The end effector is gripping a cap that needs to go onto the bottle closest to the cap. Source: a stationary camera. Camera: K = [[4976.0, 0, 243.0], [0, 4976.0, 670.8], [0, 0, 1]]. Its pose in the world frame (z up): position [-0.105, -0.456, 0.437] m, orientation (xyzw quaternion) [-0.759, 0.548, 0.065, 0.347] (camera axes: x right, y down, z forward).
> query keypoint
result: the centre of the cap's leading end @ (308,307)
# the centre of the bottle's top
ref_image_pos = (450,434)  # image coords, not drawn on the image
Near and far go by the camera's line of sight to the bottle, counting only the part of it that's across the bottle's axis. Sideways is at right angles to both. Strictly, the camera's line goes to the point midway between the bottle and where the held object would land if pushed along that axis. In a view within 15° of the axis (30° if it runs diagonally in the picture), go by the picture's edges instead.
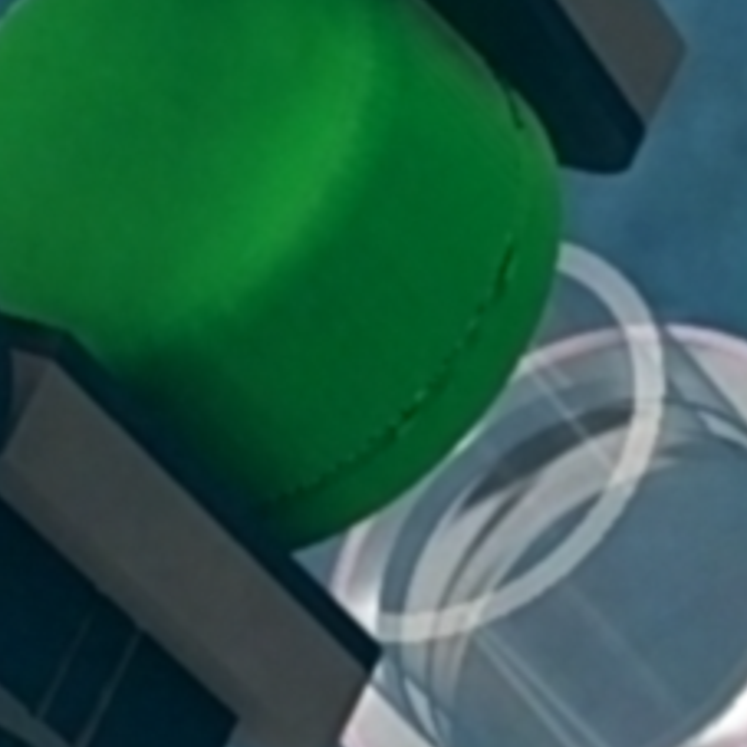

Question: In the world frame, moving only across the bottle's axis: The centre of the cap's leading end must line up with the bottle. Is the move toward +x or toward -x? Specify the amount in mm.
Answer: -x, 0.2 mm

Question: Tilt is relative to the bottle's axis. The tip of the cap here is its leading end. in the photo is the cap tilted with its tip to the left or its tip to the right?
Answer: right

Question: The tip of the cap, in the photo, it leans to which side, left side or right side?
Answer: right

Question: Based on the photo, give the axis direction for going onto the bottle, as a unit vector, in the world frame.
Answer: [0.00, 0.00, -1.00]

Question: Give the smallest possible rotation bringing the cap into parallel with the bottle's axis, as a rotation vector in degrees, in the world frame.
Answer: [5, 0, 0]

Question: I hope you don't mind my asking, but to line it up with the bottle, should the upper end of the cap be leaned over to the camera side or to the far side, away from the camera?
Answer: Camera side

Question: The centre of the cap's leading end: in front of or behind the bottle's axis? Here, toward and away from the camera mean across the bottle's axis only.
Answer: behind

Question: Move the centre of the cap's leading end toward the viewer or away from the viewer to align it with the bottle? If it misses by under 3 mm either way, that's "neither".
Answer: neither

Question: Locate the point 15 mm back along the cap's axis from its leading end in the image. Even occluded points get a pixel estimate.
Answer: (146,151)

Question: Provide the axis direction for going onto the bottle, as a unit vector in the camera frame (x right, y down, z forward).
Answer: [0.48, 0.46, 0.75]

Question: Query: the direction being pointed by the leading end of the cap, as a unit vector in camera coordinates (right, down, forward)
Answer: [0.54, 0.46, 0.70]

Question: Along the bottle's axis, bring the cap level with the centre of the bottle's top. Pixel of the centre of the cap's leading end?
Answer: (416,424)
